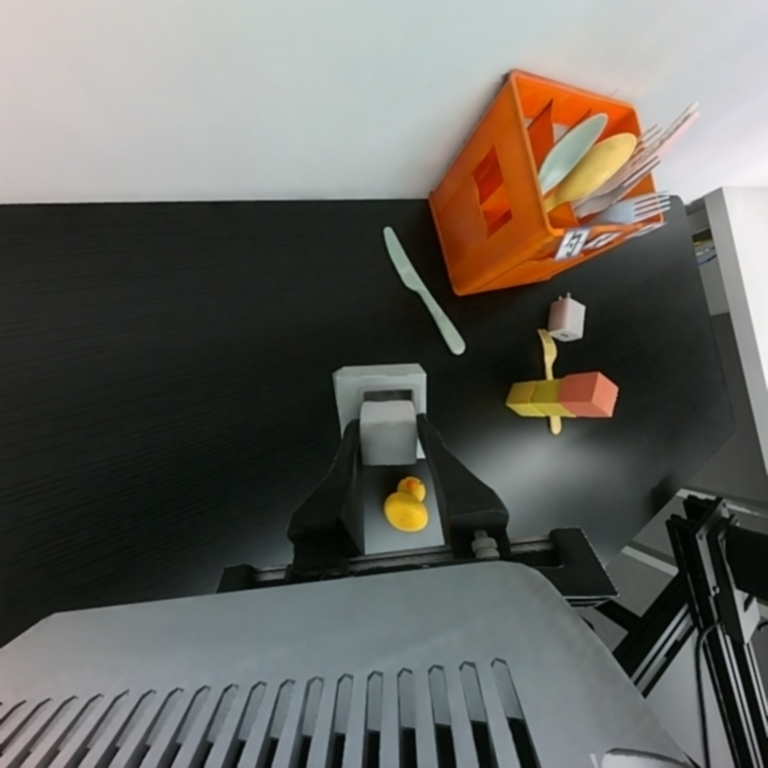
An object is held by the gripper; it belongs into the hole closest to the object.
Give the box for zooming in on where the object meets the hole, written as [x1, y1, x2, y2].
[330, 360, 430, 460]
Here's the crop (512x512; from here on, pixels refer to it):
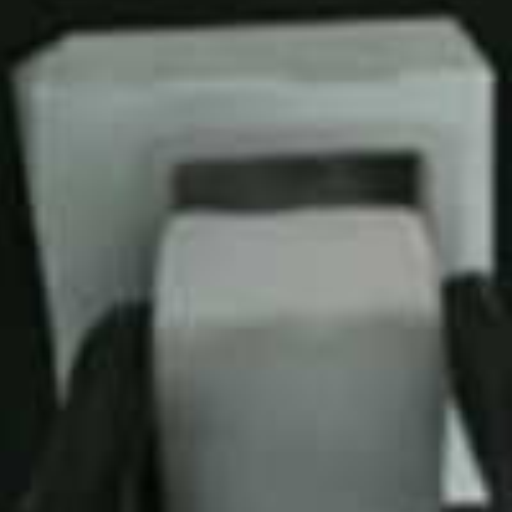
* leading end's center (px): [292, 314]
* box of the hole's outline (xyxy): [158, 147, 434, 400]
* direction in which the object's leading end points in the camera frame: [-0.01, -0.35, 0.94]
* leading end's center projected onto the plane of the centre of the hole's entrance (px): [291, 299]

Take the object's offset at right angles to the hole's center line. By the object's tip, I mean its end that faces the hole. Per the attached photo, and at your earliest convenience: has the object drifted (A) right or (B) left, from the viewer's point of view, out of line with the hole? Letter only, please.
B

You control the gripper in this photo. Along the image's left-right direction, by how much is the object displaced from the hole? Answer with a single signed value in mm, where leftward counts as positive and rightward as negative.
+1.4 mm

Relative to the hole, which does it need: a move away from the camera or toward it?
toward

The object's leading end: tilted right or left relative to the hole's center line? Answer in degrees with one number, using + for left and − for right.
0

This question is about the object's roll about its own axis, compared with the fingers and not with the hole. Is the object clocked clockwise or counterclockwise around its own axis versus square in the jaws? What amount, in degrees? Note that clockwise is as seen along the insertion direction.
7° clockwise

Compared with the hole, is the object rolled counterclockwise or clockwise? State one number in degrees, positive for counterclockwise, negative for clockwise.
-1

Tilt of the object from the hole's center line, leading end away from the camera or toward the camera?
toward

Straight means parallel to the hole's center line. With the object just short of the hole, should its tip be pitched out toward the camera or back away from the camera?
Back away from the camera
